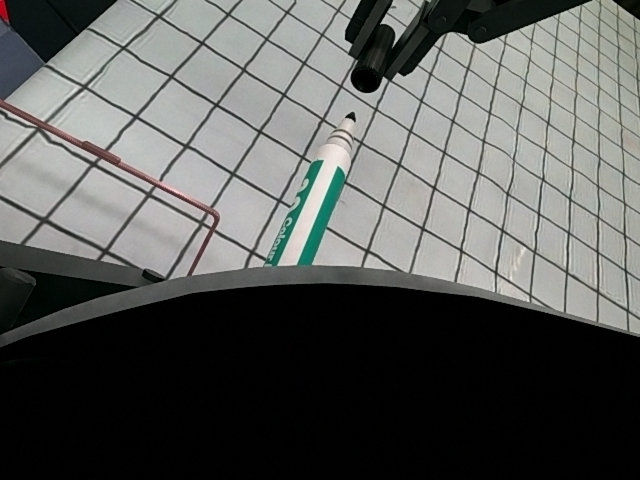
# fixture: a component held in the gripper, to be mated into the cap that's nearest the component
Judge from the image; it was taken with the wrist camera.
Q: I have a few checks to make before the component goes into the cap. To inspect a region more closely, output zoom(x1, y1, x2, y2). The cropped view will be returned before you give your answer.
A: zoom(320, 20, 470, 170)
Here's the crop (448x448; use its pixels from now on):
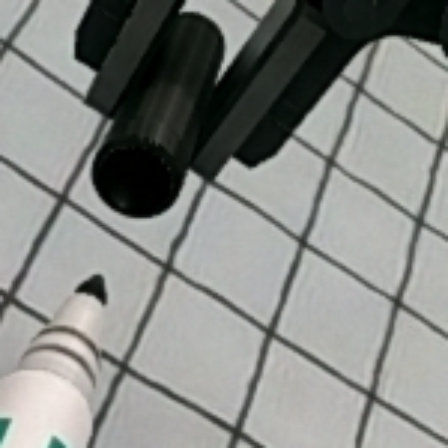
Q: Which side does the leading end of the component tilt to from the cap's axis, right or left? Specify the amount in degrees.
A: right, 1°
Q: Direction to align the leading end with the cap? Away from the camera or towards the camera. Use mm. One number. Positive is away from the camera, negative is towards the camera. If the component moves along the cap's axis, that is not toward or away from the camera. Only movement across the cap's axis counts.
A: +2.9
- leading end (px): [99, 277]
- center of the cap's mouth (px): [134, 180]
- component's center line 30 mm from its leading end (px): [43, 407]
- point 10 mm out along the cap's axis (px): [120, 215]
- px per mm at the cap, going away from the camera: 4.9
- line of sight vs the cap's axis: 37°
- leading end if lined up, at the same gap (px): [89, 289]
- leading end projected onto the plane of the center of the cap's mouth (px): [143, 168]
